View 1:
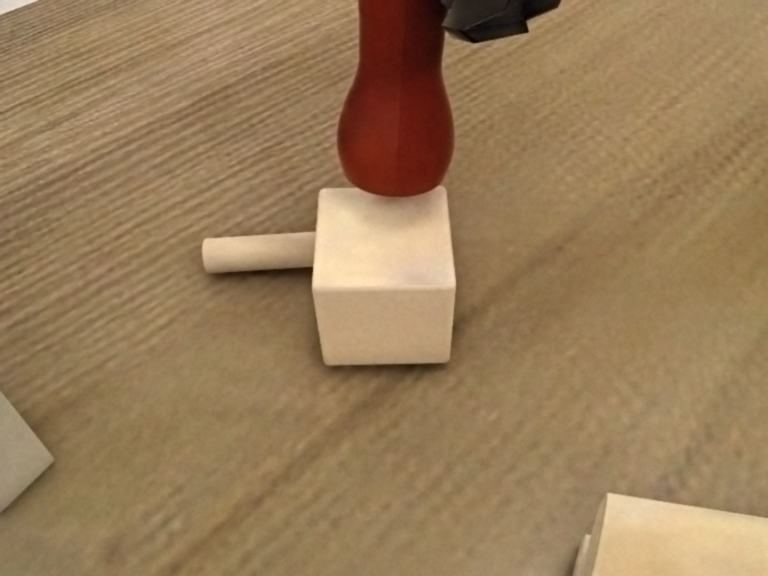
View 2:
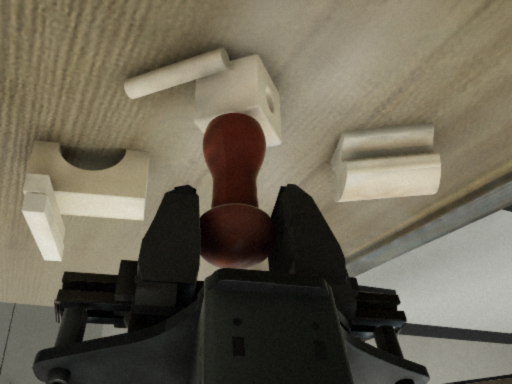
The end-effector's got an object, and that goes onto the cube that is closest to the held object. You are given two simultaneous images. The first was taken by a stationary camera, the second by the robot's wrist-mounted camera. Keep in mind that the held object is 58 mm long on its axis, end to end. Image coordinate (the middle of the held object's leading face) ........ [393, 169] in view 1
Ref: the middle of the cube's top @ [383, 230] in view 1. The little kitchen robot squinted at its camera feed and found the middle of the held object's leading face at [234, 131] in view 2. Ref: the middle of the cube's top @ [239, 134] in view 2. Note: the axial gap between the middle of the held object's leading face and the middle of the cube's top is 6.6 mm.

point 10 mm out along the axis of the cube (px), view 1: [381, 194]
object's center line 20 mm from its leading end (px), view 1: [399, 81]
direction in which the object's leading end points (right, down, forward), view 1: [-0.04, 0.75, 0.66]
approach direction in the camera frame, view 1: [0.02, 0.66, 0.75]
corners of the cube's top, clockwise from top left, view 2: [192, 123], [258, 107], [282, 145], [222, 158]
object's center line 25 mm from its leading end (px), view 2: [234, 182]
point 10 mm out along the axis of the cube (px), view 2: [239, 155]
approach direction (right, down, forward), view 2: [-0.01, -0.89, 0.46]
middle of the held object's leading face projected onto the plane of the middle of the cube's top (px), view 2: [234, 118]
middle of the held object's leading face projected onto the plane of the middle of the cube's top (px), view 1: [394, 193]
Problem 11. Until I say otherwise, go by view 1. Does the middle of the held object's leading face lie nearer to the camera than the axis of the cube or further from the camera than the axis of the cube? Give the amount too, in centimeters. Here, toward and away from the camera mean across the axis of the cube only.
1.2 cm further
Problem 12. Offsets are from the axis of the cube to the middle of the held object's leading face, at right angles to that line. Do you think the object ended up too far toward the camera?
No
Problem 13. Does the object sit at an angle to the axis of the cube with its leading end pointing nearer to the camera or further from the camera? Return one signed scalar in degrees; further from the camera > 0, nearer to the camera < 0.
-7.1
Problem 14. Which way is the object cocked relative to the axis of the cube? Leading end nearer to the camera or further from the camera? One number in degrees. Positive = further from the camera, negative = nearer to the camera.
-7.1
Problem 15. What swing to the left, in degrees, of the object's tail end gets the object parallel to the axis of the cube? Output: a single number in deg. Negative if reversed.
3.8
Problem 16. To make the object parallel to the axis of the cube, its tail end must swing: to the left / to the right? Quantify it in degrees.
3.8 degrees left
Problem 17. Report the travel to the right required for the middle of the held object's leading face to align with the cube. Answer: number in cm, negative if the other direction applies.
-0.3
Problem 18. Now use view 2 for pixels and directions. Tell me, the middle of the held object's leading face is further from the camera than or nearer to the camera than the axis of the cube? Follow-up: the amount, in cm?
1.2 cm nearer
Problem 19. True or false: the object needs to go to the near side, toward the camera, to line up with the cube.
False
